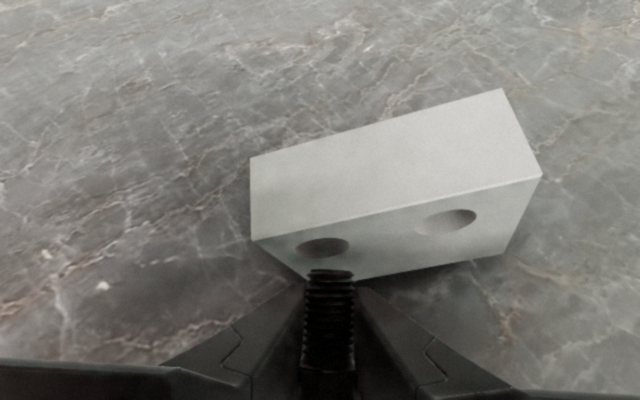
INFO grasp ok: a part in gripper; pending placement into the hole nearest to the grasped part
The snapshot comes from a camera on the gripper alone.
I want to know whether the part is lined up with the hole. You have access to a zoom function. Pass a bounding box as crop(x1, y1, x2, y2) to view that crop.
crop(180, 120, 460, 400)
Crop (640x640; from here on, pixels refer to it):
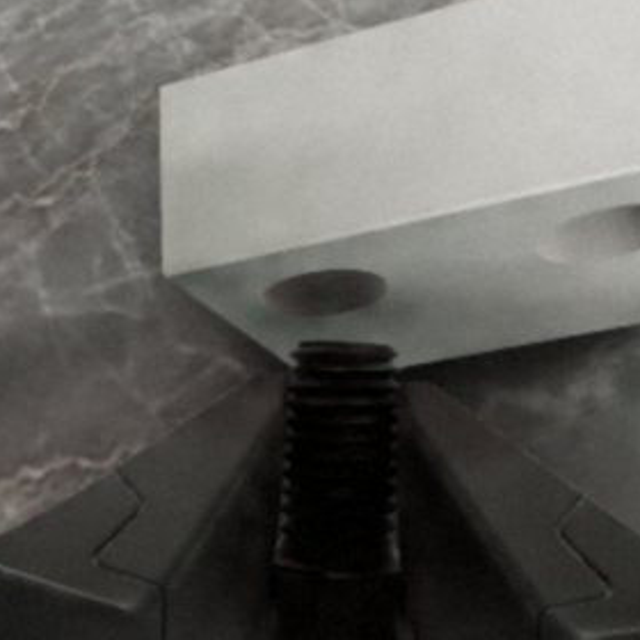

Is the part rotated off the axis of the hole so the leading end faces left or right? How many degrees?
10° right

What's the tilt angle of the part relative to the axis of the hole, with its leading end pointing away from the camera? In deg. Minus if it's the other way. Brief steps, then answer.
If it were straight, the part would be seen about 73° from end-on
It's seen about 86° from end-on
Its rear end leans 86 - 73 = 13° away from the camera, so its leading end points towards the camera
=> -13

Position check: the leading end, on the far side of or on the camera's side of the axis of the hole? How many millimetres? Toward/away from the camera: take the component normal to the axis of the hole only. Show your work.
Leading end at (345, 344), hole at (325, 294)
Gap along the axis ≈ 5.1 mm
Pushed straight in, it lands at (340, 306)
Its miss has a component of 13.4 px away from the camera
Scale that way ≈ 2.72 px/mm
Offset = 13.4 / 2.72 = 4.9 mm
=> 4.9 mm to the far side

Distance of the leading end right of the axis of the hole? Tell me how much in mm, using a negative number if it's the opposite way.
+1.7
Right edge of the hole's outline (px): (388, 287)
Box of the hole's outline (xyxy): [261, 269, 388, 316]
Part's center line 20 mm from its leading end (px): (337, 514)
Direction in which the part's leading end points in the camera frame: [0.05, -0.97, 0.26]
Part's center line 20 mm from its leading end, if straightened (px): (365, 513)
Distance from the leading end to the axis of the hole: 5.2 mm
